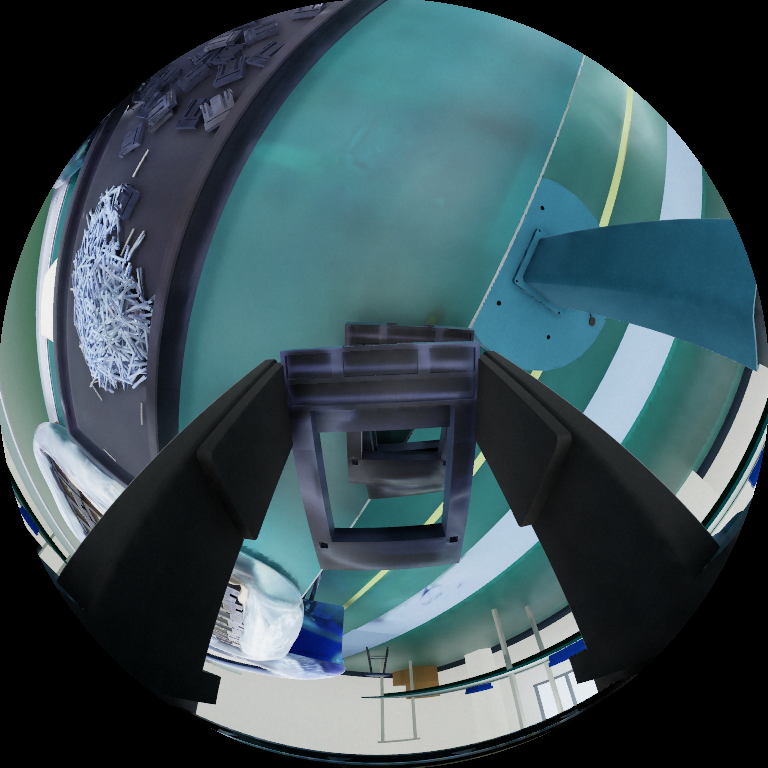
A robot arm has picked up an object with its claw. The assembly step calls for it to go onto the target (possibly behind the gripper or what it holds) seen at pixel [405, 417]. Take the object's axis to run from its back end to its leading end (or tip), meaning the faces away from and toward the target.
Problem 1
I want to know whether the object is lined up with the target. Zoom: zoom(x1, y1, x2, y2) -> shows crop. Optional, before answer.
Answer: zoom(230, 240, 590, 600)
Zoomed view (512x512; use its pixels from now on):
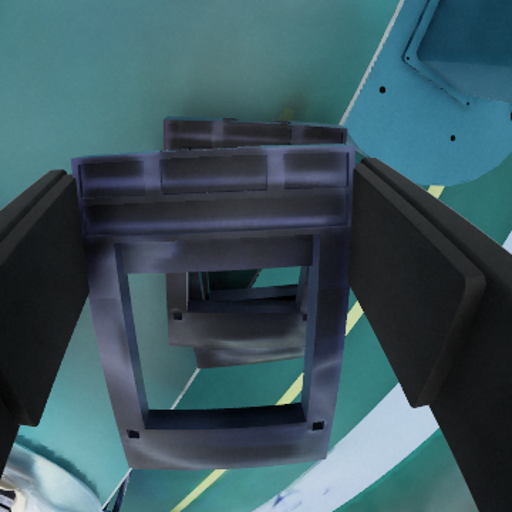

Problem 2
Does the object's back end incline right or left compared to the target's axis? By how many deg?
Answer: 1 deg right

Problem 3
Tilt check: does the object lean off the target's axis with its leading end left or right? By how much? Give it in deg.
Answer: 1 deg left

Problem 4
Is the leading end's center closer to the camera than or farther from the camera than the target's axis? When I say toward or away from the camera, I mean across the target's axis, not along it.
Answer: closer

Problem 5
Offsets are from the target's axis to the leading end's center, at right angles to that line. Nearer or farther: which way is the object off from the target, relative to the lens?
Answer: Nearer

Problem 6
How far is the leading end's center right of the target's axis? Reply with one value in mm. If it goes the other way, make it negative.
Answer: -9

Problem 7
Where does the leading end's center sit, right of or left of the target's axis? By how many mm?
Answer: 9 mm left

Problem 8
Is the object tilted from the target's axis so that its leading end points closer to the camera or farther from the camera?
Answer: farther

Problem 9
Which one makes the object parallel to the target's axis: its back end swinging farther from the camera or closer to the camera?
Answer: farther

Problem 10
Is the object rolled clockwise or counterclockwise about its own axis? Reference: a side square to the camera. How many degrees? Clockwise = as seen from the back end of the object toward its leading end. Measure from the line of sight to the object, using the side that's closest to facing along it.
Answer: 0 deg

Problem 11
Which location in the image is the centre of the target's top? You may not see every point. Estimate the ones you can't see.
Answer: (249, 252)

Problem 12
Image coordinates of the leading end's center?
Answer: (221, 330)

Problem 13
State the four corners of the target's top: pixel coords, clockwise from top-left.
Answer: (162, 118), (348, 127), (311, 347), (167, 346)

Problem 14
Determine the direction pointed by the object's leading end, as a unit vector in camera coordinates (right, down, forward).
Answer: [-0.02, -0.20, 0.98]

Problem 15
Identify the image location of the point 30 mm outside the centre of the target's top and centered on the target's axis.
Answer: (259, 310)

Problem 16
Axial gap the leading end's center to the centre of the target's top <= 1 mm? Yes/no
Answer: no

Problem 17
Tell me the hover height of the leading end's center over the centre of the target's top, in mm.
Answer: 38

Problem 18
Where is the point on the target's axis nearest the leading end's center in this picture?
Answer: (262, 330)

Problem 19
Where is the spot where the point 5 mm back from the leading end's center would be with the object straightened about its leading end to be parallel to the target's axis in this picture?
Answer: (221, 345)

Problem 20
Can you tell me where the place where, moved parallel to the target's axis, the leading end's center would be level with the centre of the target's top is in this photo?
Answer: (218, 251)
